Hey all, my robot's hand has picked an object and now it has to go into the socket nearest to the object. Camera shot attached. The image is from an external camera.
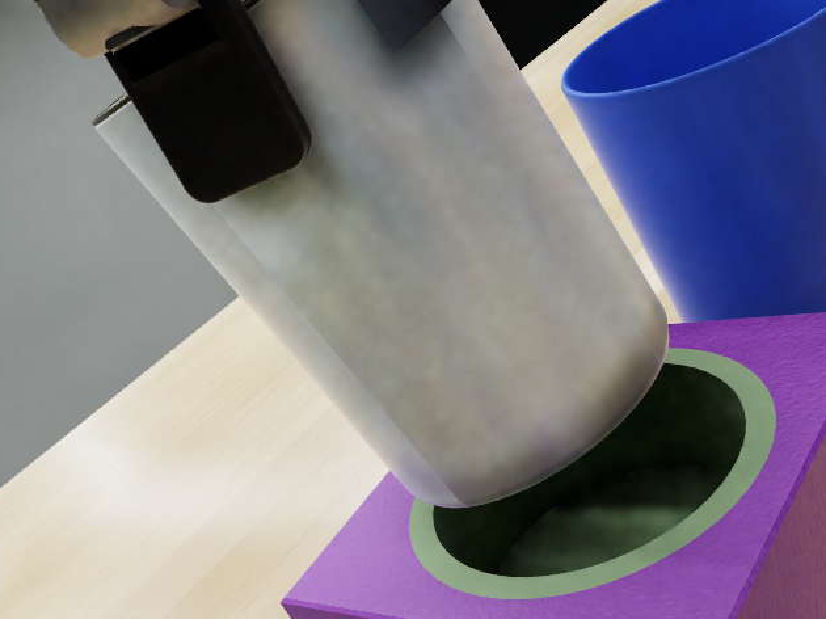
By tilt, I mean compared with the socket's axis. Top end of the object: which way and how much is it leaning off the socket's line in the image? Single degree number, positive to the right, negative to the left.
-9°

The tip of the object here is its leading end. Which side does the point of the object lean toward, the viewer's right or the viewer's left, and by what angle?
The viewer's right, 9°

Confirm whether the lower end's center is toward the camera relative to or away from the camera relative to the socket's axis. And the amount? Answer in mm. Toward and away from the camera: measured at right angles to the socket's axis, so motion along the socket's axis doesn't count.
Away, 10 mm

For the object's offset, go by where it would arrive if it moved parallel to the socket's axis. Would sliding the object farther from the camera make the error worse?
Yes

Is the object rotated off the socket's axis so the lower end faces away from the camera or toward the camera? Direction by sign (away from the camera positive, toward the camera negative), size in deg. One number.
-3

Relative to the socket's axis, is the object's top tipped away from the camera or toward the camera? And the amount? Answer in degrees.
Away, 3°

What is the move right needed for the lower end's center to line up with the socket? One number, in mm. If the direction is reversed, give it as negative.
3
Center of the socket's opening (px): [581, 460]
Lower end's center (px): [536, 403]
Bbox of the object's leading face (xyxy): [413, 307, 672, 512]
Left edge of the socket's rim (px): [434, 527]
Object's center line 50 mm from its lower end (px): [399, 215]
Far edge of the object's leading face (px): [512, 349]
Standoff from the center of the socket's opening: 11 mm
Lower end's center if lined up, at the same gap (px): [561, 419]
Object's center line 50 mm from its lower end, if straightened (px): [436, 198]
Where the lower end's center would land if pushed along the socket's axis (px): [555, 442]
